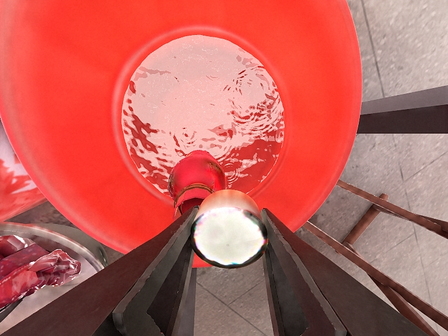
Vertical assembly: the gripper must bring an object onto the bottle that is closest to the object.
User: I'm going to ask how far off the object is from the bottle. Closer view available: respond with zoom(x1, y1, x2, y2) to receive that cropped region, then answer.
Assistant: zoom(110, 140, 300, 330)
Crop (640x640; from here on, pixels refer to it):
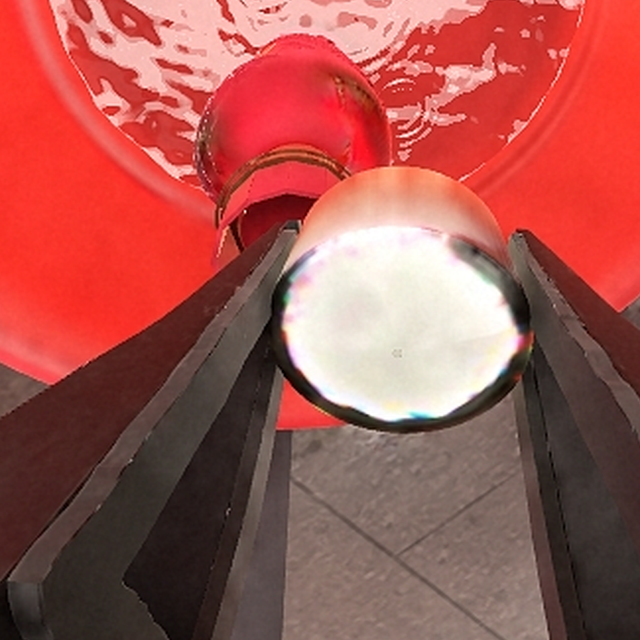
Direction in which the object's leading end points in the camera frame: [0.06, -0.30, 0.95]
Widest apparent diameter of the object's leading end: 206 px
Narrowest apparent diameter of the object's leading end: 171 px
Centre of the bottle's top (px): [289, 257]
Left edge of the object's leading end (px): [299, 256]
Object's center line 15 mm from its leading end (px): [398, 308]
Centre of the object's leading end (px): [400, 256]
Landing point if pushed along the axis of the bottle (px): [385, 208]
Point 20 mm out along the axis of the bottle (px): [285, 311]

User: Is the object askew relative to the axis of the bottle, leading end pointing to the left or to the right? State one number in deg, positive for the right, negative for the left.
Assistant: 12

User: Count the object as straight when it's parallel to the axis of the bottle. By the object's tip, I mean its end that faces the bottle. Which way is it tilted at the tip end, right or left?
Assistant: right
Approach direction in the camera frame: [-0.15, -0.25, 0.96]

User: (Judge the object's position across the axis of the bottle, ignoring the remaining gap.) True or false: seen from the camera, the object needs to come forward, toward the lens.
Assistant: False
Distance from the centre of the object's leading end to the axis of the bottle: 28.6 mm
